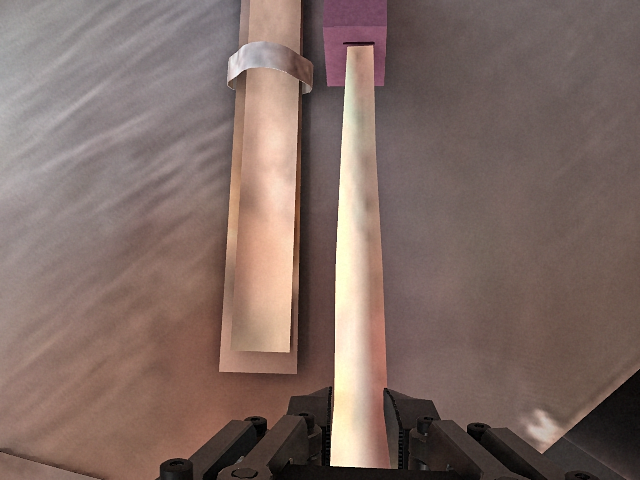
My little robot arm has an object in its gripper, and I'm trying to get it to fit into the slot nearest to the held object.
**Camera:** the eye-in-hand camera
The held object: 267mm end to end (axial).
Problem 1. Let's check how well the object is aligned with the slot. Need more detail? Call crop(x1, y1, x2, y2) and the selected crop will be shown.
crop(290, 20, 410, 140)
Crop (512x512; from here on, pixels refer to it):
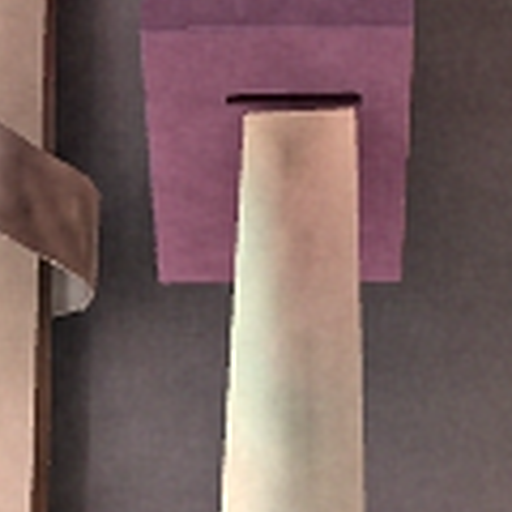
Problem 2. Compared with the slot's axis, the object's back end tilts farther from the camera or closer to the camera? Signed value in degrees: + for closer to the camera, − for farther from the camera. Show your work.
If it were straight, the object would be seen about 47° from end-on
It's seen about 52° from end-on
Its back end leans 52 - 47 = 5° farther from the camera, so its leading end points closer to the camera
Final answer: -5
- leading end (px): (300, 111)
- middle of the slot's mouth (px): (293, 98)
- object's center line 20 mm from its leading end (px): (299, 267)
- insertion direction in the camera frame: [0.04, -0.90, 0.44]
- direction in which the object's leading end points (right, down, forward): [0.03, -0.93, 0.35]
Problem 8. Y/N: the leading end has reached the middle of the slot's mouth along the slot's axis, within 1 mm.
yes
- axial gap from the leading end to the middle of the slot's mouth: 0.5 mm
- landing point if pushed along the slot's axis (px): (300, 108)
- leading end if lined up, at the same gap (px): (293, 101)
